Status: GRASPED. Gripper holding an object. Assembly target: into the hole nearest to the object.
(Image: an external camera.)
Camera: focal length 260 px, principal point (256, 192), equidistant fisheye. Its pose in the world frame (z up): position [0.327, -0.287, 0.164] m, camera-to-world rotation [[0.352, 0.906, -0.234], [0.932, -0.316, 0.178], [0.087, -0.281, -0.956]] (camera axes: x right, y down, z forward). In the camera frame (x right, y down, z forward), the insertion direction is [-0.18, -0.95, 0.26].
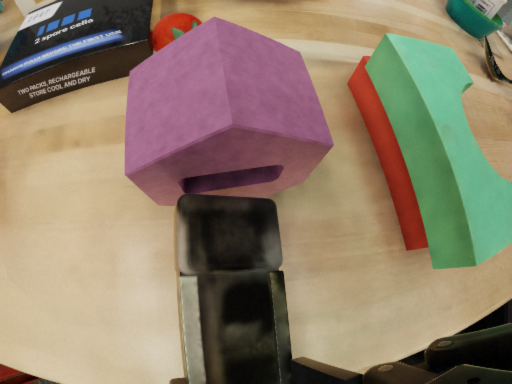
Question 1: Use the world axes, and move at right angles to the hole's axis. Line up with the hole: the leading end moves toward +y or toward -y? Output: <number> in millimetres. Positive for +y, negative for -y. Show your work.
Move to the right ≈ 3.9 mm, along [0.17, 0.98, 0.03]
Move away from the viewer ≈ 4.0 mm, along [0.01, 0.03, -1.00]
y: 3.9 × 0.98 + 4.0 × 0.03 = 3.9 mm
Answer: 3.9
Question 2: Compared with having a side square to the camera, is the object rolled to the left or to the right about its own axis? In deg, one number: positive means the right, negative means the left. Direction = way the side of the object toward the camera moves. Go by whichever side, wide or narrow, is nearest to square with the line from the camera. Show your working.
Across its leading end, its midline runs from (178, 197) to (267, 203)
Square to the camera, that would run from (179, 202) to (271, 198)
So it's rolled about 19° to the right
Answer: 19
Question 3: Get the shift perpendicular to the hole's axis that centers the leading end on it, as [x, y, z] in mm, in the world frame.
[0.7, 4.0, -3.9]
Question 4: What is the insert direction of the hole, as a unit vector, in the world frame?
[-0.98, 0.17, 0.00]
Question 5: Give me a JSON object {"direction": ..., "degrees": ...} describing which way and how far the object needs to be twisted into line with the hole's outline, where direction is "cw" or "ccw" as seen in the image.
{"direction": "ccw", "degrees": 19}
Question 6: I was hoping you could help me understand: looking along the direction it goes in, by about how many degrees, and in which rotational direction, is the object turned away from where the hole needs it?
19° clockwise
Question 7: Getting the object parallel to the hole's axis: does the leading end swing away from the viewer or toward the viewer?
toward
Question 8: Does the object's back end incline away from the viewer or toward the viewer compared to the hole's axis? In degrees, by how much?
toward, 6°
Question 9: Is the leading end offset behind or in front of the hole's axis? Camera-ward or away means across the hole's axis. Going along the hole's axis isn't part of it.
in front
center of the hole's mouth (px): (231, 180)
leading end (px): (225, 200)
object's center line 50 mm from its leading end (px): (234, 329)
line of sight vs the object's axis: 70°
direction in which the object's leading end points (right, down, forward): [-0.09, -0.93, 0.36]
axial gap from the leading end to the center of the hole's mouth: 9.4 mm
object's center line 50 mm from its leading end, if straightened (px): (248, 325)
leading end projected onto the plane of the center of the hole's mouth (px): (222, 178)
